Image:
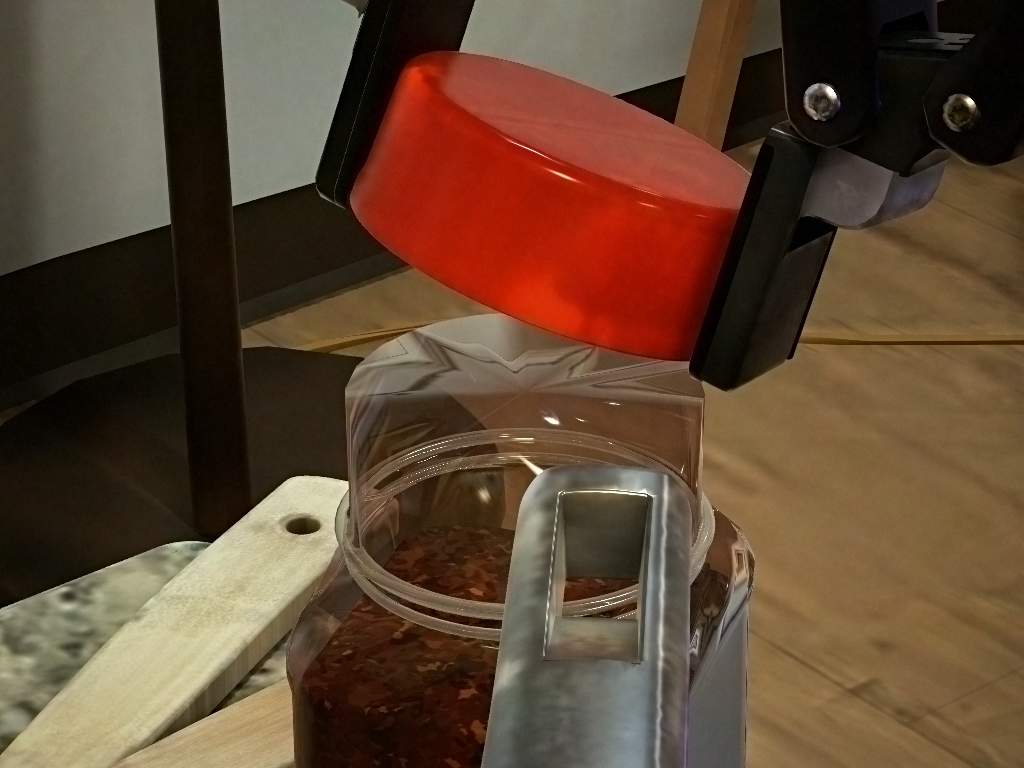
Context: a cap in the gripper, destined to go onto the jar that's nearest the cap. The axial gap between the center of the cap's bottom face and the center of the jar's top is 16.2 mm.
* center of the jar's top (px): (525, 389)
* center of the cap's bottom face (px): (537, 273)
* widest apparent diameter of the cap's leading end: 405 px
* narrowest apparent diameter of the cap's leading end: 102 px
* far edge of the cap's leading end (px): (524, 215)
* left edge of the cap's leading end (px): (347, 203)
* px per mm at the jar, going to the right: 7.1
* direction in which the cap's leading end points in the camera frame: [-0.36, 0.89, 0.28]
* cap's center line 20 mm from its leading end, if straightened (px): (537, 142)
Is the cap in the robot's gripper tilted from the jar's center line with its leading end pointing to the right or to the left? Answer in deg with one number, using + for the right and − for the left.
-21.1
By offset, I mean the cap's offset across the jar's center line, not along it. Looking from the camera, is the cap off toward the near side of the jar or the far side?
Far side
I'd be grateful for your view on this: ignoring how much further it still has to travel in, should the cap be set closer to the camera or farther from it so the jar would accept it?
closer
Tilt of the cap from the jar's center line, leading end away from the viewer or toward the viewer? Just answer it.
toward
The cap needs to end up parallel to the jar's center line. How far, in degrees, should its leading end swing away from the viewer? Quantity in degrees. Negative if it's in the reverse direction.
10.5
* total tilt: 23.5°
